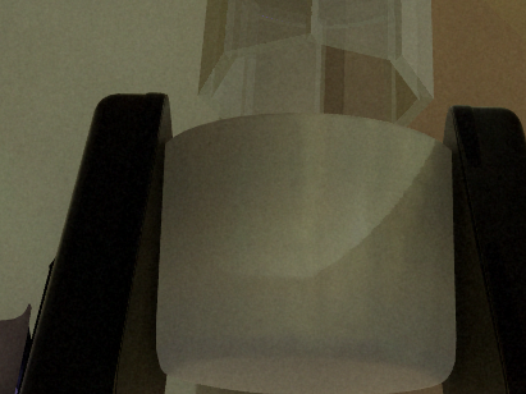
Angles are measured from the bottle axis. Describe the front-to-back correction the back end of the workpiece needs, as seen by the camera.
Leaning toward the camera
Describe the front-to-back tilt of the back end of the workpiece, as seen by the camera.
Leaning away from the camera
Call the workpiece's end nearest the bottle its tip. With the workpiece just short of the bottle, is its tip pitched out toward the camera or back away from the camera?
Out toward the camera
